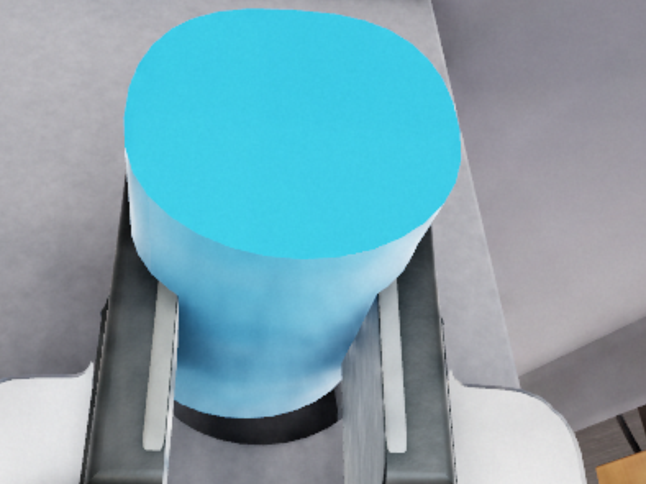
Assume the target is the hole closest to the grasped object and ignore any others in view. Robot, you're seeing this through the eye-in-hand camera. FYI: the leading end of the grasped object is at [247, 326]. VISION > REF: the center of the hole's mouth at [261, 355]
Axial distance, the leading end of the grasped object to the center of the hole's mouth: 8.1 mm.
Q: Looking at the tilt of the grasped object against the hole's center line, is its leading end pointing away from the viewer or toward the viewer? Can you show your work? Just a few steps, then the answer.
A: If it were straight, the grasped object would be seen about 23° from end-on
It's seen about 17° from end-on
Its tail end leans 23 - 17 = 6° toward the viewer, so its leading end points away from the viewer
So: away
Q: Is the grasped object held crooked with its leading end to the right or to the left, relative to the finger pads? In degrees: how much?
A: left, 1°
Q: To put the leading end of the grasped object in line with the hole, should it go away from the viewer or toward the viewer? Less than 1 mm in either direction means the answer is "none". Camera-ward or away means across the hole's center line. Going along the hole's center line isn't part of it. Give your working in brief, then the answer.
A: Leading end at [247, 326], hole at [261, 355]
Gap along the axis ≈ 8.1 mm
Pushed straight in, it lands at [242, 347]
Its miss has a component of 2.2 px away from the viewer
Scale that way ≈ 6.76 px/mm
Offset = 2.2 / 6.76 = 0.3 mm
So: none
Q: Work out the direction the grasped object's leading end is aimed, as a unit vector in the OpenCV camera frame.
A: [-0.17, 0.50, 0.85]
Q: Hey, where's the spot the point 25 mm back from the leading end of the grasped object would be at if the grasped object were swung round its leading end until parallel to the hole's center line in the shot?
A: [270, 241]
